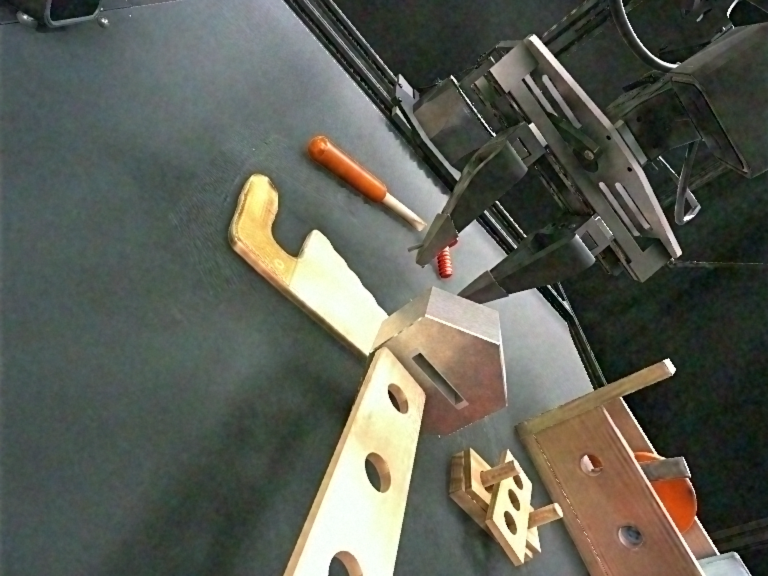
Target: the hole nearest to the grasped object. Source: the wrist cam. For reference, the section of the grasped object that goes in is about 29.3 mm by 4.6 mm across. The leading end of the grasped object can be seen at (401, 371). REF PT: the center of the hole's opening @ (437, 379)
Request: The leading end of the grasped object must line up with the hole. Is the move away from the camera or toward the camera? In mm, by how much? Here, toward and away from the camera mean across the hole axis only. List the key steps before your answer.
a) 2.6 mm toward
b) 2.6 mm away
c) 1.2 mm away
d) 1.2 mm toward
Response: Leading end at (401, 371), hole at (437, 379)
Gap along the axis ≈ 2.3 mm
Pushed straight in, it lands at (402, 368)
Its miss has a component of 2.3 px toward the camera
Scale that way ≈ 1.87 px/mm
Offset = 2.3 / 1.87 = 1.2 mm
Answer: c
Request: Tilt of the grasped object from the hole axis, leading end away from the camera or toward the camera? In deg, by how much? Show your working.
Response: If it were straight, the grasped object would be seen about 38° from end-on
It's seen about 34° from end-on
Its back end leans 38 - 34 = 4° toward the camera, so its leading end points away from the camera
Answer: Away, 4°
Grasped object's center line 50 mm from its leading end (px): (377, 456)
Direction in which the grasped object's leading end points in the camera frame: [0.19, -0.38, 0.90]
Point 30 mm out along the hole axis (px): (430, 428)
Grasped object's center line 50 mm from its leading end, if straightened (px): (376, 461)
